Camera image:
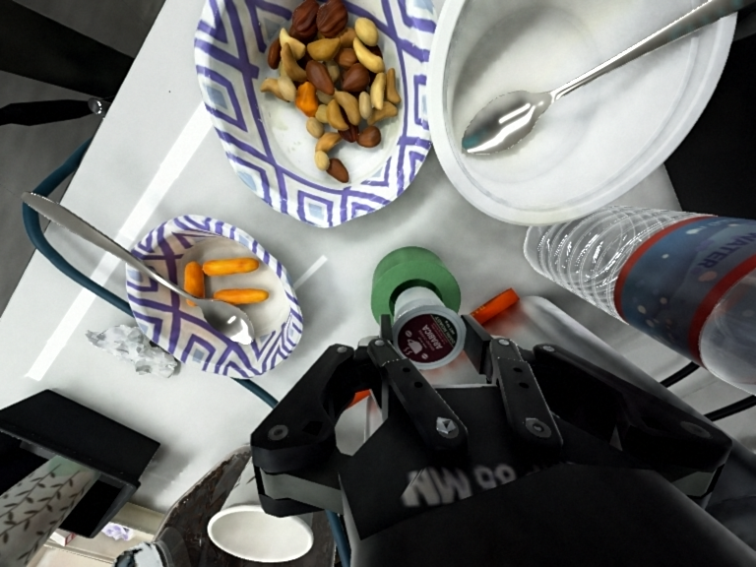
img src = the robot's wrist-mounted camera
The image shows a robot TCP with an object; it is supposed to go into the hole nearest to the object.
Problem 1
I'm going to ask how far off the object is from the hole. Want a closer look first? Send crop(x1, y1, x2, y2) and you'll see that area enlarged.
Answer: crop(360, 250, 470, 360)
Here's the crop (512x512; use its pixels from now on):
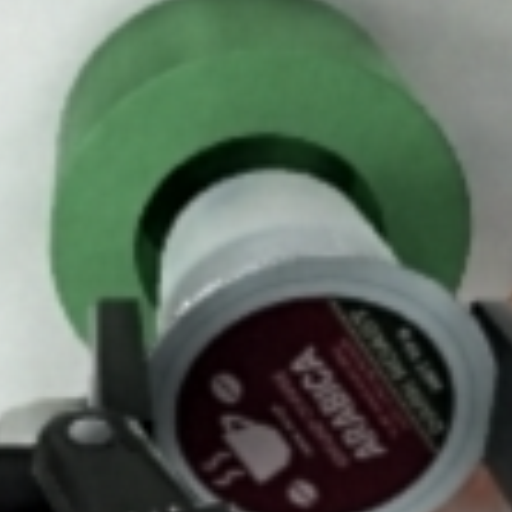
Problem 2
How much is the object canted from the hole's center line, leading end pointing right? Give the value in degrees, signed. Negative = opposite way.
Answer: -1
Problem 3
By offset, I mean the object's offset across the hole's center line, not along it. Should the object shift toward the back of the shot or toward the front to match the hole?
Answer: Toward the front
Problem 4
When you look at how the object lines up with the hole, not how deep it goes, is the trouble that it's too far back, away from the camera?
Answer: Yes
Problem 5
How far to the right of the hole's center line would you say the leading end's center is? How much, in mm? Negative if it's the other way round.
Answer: 0
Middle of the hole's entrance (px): x=259, y=248
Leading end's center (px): x=265, y=261
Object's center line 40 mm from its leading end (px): x=307, y=396
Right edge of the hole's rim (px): x=383, y=216
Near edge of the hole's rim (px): x=228, y=138
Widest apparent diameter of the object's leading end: 210 px
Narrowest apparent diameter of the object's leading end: 180 px
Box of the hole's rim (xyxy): [133, 133, 384, 354]
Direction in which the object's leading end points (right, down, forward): [0.00, -0.39, 0.92]
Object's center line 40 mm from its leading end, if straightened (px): x=303, y=396
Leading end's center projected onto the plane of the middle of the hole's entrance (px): x=264, y=258
